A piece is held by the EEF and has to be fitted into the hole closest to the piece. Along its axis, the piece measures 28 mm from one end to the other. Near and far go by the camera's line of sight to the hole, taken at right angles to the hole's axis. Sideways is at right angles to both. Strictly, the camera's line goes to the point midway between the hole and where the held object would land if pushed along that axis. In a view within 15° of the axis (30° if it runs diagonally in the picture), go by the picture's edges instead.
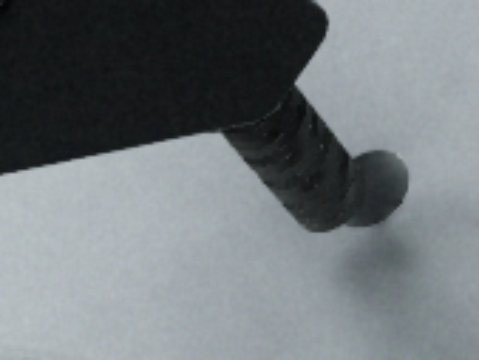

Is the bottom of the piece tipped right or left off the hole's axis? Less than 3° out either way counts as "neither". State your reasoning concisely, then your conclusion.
Bottom at [330, 197]
10 mm back along its center line: [284, 140]
If it were straight, that would be at [282, 141]
The difference has a component of 1.5 px right
At about 10.66 px/mm, that's 1.5 / 10.66 = 0.1 mm
Its back end leans asin(0.1 / 10) = 1° that way, so its bottom points left
Answer: neither
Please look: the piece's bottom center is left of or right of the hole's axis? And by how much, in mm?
left, 3.5 mm
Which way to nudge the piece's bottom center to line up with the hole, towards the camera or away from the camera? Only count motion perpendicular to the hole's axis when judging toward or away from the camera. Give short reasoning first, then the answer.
Bottom at [330, 197], hole at [368, 187]
Gap along the axis ≈ 5.5 mm
Pushed straight in, it lands at [355, 226]
Its miss has a component of 20.8 px towards the camera
Scale that way ≈ 7.52 px/mm
Offset = 20.8 / 7.52 = 2.8 mm
Answer: away
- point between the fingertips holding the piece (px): [245, 18]
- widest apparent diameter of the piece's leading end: 83 px
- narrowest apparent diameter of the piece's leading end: 62 px
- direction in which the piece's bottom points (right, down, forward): [0.48, 0.66, 0.58]
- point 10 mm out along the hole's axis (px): [323, 133]
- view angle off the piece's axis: 43°
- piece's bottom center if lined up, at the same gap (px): [344, 158]
